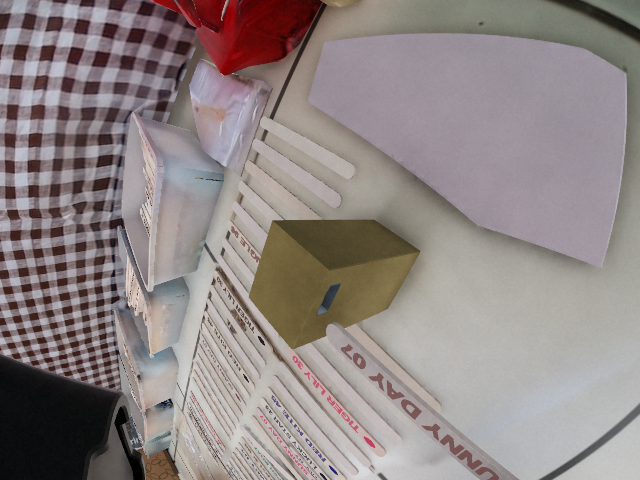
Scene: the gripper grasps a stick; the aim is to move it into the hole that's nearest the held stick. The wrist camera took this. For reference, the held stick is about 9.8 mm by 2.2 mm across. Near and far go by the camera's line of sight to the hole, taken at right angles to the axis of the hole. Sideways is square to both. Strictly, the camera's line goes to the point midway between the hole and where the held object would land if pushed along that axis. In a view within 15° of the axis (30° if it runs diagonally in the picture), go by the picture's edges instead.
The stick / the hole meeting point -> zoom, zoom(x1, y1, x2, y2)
zoom(250, 240, 410, 400)
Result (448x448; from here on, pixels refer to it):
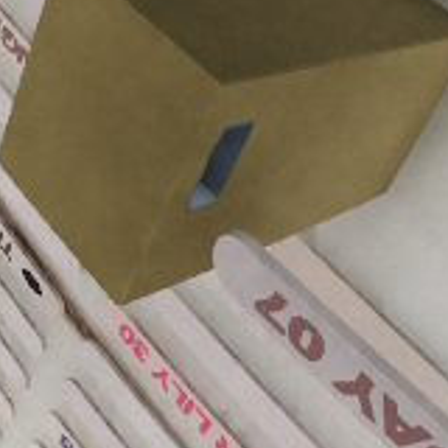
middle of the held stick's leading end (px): (218, 244)
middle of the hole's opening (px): (219, 167)
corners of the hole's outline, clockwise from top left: (222, 130), (254, 122), (216, 200), (185, 210)
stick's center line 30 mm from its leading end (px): (382, 400)
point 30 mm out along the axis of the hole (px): (383, 317)
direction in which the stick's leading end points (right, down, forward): [-0.62, -0.48, 0.62]
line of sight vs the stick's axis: 64 deg
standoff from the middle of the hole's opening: 7.2 mm
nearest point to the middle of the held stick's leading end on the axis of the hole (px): (255, 200)
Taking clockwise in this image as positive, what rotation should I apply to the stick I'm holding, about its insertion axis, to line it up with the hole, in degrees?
+12°
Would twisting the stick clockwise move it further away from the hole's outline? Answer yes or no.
No
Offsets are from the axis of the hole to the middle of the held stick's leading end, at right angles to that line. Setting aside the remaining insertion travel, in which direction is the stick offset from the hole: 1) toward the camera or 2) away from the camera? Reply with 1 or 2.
2
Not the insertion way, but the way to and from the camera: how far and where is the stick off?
1.4 mm too far from the camera
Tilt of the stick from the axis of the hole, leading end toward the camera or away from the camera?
away
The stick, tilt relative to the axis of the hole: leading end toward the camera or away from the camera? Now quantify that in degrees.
away, 4 deg
